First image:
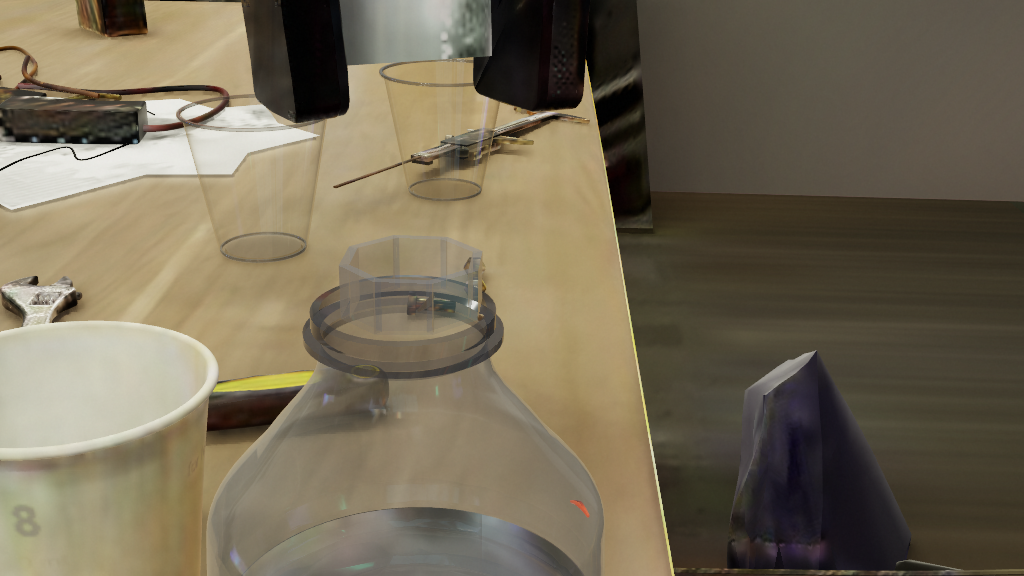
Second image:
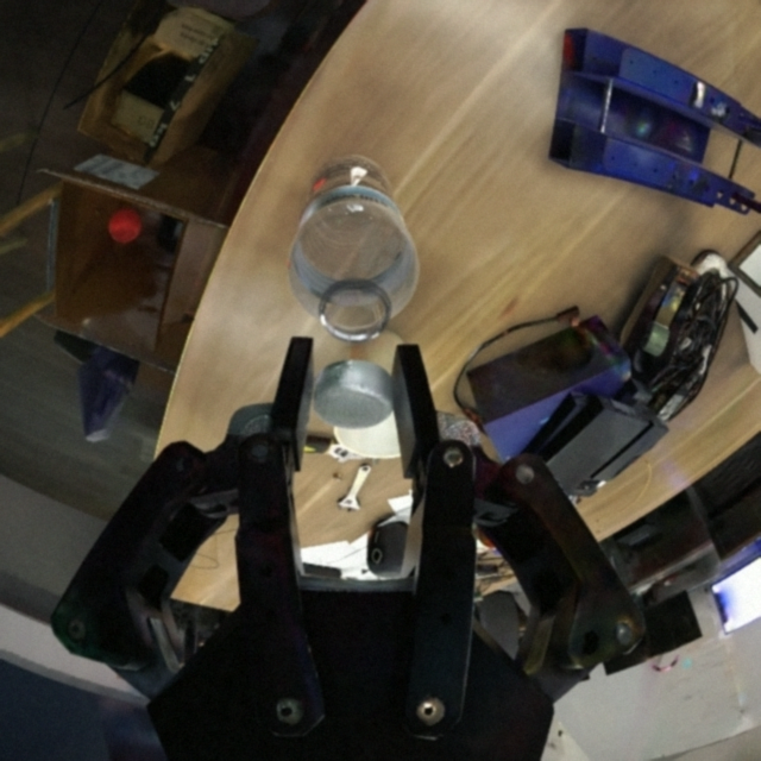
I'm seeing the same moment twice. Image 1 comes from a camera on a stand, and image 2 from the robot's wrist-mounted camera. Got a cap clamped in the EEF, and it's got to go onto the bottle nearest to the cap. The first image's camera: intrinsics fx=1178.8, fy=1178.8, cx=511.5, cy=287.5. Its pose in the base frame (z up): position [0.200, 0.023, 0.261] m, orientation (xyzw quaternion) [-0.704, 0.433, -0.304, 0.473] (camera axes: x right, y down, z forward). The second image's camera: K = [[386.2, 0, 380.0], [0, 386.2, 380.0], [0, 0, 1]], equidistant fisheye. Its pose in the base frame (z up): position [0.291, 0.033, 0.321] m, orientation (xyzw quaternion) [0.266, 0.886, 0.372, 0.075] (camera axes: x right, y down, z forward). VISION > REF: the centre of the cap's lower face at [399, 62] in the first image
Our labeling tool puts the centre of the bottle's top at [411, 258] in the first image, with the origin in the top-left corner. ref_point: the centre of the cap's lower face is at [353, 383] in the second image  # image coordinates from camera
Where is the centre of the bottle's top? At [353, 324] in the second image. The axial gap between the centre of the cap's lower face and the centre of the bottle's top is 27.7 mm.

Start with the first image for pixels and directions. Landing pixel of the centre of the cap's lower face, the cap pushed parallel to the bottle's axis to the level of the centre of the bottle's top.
[402, 249]
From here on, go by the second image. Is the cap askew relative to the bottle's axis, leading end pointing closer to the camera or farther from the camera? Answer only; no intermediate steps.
closer
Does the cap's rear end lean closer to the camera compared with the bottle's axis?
no
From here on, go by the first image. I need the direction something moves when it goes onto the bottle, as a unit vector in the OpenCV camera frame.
[-0.02, 0.93, 0.37]
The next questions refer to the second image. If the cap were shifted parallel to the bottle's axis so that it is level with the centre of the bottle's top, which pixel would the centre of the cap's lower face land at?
[352, 333]
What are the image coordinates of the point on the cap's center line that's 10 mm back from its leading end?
[353, 409]
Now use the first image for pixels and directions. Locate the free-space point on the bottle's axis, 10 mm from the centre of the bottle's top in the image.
[410, 191]
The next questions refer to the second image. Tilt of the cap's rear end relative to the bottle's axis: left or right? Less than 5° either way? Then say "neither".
neither
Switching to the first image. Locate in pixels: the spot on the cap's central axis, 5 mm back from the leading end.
[396, 25]
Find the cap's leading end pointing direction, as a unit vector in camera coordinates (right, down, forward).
[0.06, 0.98, 0.20]
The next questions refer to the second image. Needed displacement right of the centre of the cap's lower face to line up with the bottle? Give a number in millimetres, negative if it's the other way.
0.5
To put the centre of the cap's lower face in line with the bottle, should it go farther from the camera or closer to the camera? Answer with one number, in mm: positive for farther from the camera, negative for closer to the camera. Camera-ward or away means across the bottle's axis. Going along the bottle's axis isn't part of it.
-4.1
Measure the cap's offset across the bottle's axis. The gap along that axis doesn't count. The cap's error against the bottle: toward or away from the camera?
Away
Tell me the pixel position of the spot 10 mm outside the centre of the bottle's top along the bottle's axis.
[354, 340]
